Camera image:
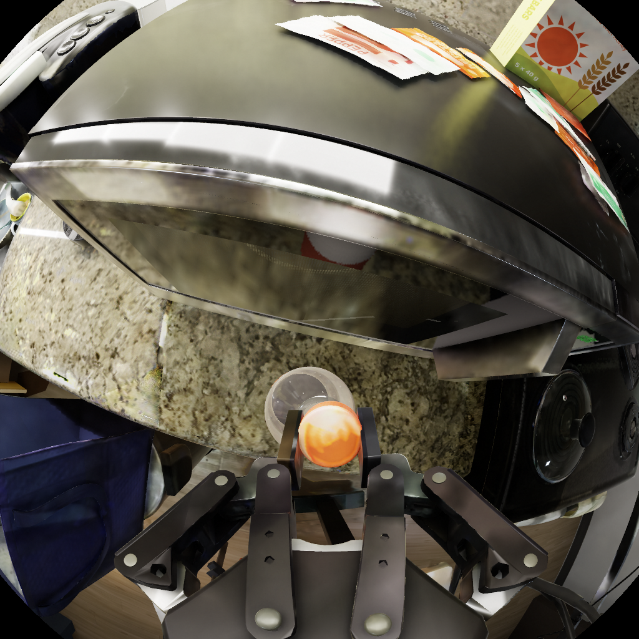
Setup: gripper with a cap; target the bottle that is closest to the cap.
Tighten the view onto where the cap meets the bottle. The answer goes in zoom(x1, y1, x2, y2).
zoom(270, 380, 380, 490)
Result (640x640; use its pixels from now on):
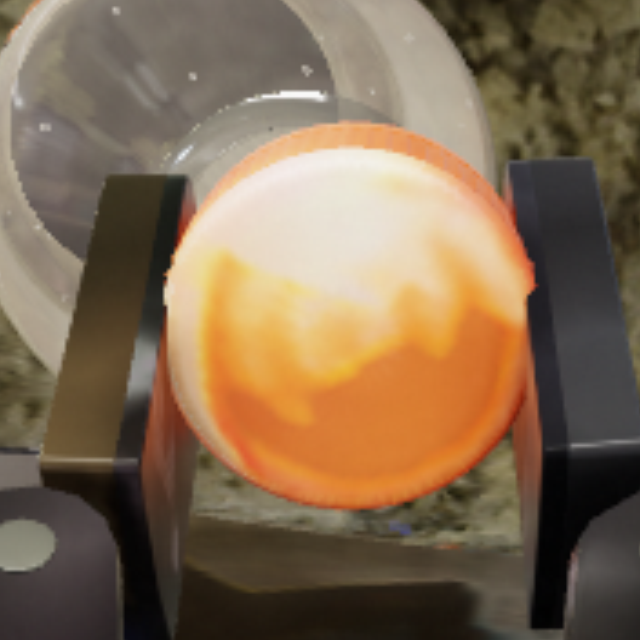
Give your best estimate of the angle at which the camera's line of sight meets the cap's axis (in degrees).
11 degrees
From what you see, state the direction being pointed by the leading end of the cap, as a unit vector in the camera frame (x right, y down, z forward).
[0.05, 0.20, 0.98]
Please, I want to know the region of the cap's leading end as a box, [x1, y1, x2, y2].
[178, 122, 527, 456]
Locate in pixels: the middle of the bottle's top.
(299, 251)
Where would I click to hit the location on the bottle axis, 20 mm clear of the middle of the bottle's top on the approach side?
(335, 286)
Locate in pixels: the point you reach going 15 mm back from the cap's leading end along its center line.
(350, 331)
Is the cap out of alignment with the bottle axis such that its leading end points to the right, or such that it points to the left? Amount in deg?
Right, 11 degrees
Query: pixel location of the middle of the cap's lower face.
(352, 293)
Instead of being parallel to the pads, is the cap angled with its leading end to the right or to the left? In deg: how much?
Left, 1 degree
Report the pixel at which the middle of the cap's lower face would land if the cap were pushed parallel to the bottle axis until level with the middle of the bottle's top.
(300, 243)
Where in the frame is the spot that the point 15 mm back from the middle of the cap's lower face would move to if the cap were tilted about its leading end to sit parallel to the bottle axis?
(390, 328)
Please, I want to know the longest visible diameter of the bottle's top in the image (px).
326 px
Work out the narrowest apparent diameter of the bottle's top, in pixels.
311 px
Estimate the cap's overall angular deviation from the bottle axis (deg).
11 degrees
